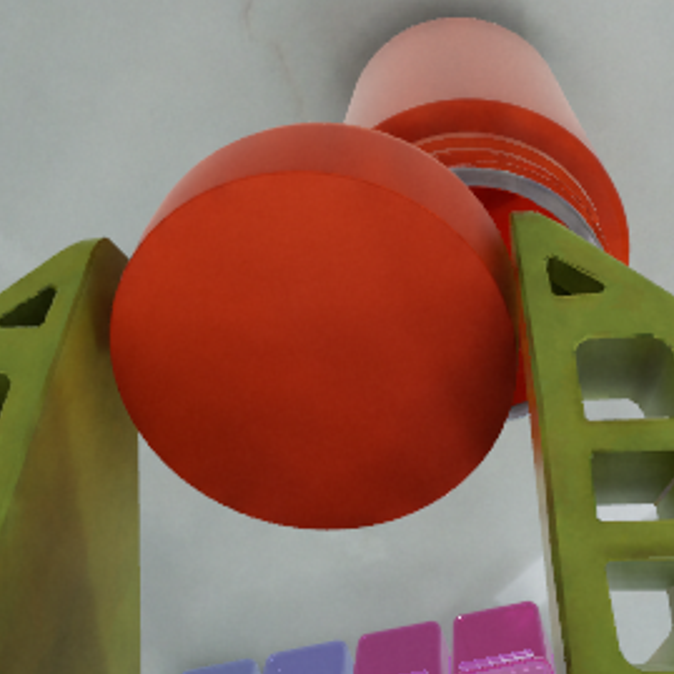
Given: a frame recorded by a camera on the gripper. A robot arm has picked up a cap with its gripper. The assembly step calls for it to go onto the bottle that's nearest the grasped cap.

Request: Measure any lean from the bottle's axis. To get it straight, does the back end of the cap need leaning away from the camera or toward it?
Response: Toward the camera
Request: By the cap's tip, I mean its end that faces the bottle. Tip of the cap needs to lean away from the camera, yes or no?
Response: Yes
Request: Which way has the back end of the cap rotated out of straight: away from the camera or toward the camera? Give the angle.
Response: Away from the camera, 3°
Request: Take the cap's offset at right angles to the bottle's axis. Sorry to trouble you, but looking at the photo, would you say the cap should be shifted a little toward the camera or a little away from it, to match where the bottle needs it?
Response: away
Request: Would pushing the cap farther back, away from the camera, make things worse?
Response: No
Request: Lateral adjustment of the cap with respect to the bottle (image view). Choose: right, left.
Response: Right
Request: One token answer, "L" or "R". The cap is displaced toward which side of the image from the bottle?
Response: L
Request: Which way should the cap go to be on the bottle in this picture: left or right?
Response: right
